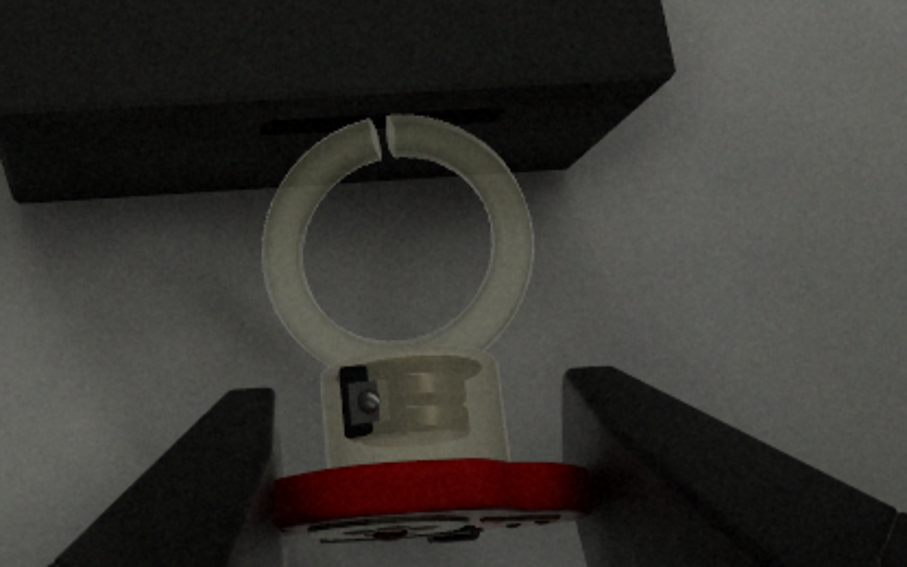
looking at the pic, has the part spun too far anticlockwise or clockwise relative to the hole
anticlockwise
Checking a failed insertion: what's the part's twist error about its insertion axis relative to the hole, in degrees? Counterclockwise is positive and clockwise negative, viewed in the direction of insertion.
22.7°
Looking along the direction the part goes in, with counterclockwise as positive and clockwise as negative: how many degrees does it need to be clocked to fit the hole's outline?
-22.7°
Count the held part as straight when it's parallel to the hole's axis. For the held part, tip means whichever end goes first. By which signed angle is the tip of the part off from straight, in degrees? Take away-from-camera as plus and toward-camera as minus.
+4.1°
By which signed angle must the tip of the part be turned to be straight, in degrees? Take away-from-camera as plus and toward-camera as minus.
-4.1°
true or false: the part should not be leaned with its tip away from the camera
true
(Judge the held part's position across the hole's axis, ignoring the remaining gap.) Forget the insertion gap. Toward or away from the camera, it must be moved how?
Away from the camera
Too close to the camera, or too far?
Too close.
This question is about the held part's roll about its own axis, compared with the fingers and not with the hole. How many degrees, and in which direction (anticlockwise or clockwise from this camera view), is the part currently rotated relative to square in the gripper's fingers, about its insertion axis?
13.9°, anticlockwise
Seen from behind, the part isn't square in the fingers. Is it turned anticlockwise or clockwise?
anticlockwise
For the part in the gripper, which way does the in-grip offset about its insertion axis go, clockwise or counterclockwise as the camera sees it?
counterclockwise
